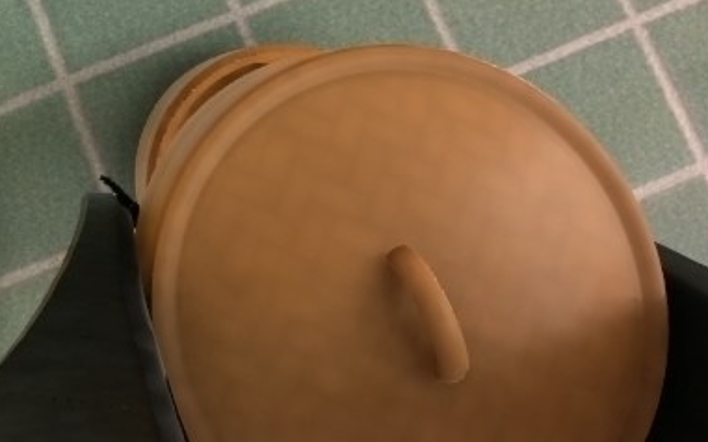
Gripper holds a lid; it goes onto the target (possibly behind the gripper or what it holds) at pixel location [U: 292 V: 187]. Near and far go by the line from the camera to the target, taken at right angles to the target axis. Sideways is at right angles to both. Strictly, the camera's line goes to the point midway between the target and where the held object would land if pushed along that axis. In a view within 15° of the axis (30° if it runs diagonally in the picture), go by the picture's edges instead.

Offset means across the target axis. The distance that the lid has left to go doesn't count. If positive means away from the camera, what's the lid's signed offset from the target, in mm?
-7.4 mm

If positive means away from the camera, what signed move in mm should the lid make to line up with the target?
+7.4 mm

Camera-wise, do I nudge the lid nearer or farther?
farther

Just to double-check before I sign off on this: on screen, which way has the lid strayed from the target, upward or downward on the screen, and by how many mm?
Downward, 8.7 mm

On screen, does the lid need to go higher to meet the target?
Yes
